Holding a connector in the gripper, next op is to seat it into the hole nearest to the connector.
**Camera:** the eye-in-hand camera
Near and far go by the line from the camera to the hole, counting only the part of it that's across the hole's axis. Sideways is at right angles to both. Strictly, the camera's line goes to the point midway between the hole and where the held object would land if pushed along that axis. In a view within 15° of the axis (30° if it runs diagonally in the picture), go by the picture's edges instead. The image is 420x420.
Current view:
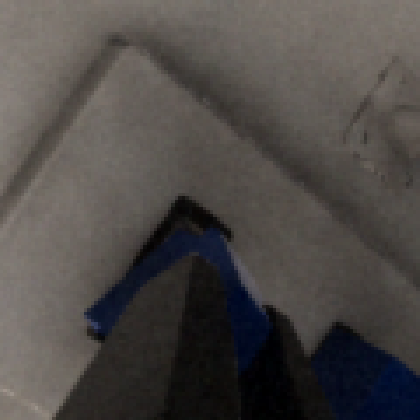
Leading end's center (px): (144, 287)
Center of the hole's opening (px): (162, 281)
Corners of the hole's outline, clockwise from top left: (182, 212), (218, 240), (143, 349), (106, 324)
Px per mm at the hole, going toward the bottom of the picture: 6.9
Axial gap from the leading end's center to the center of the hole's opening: 2.7 mm
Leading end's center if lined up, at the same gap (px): (170, 286)
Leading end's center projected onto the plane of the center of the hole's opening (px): (136, 283)
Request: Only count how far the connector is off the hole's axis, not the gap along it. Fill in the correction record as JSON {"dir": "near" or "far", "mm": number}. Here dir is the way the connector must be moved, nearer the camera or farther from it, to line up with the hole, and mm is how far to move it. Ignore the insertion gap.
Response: {"dir": "far", "mm": 3.6}
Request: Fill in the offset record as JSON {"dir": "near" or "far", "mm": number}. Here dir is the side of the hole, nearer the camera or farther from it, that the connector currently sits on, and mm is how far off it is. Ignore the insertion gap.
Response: {"dir": "near", "mm": 3.6}
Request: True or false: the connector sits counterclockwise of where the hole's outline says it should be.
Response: False.
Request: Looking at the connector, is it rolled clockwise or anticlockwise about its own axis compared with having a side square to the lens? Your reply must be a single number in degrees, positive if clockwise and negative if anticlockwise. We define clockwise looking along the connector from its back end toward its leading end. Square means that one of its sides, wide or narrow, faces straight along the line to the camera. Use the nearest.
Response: +21
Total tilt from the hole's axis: 1°
